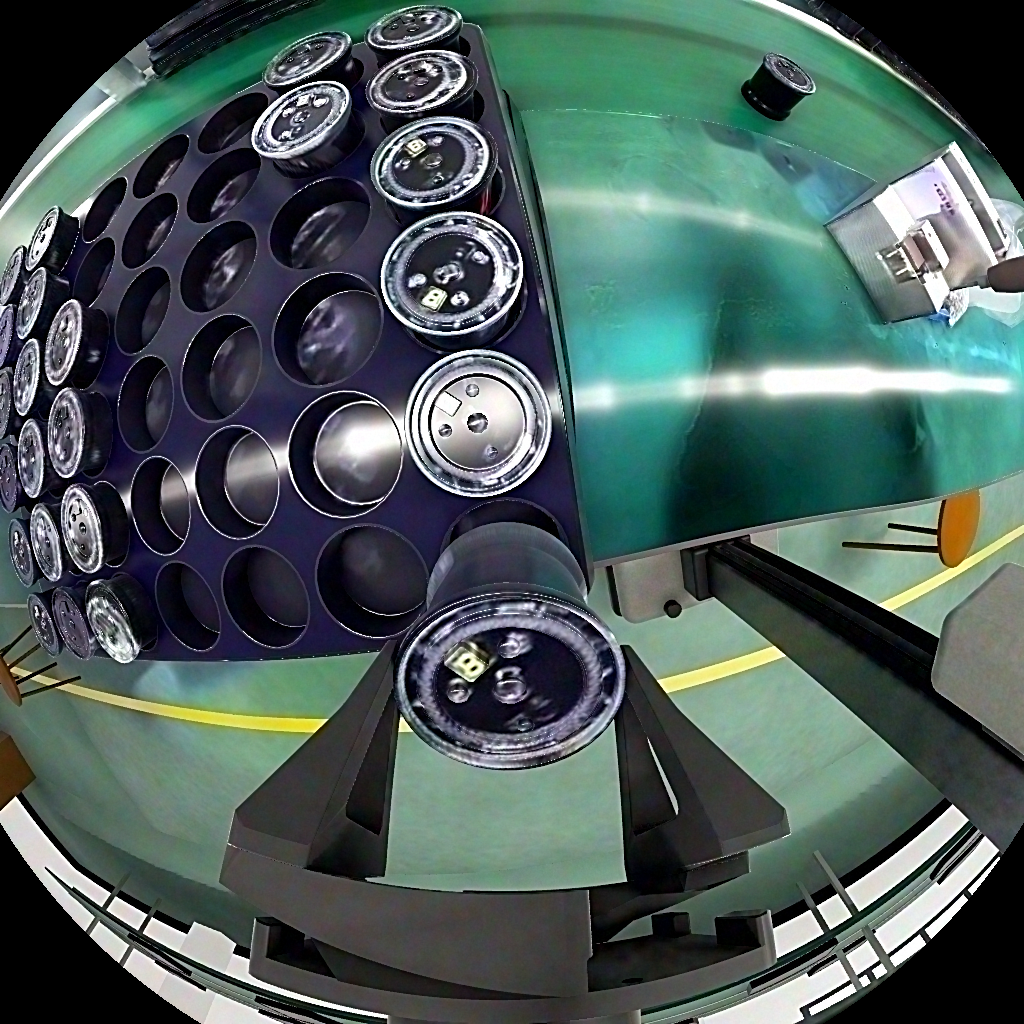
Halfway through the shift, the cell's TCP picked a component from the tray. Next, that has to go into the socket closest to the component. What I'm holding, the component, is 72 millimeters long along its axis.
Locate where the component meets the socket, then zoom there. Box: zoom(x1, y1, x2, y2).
zoom(380, 430, 700, 750)
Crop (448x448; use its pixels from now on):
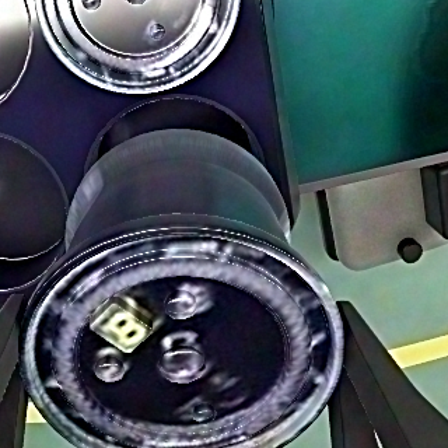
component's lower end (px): (177, 231)
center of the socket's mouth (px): (175, 183)
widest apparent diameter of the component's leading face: 214 px
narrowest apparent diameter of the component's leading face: 192 px
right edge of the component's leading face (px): (284, 227)
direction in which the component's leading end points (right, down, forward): [-0.03, -0.24, 0.97]
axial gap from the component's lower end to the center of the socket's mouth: 54.6 mm
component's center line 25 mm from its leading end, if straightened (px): (178, 263)
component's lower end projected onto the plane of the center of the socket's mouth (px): (176, 182)
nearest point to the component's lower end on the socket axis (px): (176, 232)
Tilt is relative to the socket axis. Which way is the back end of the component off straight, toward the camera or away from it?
Away from the camera, by 4°.
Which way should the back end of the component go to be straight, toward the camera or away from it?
Toward the camera, by 4°.
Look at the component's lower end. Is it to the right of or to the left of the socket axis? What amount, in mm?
right, 0.4 mm
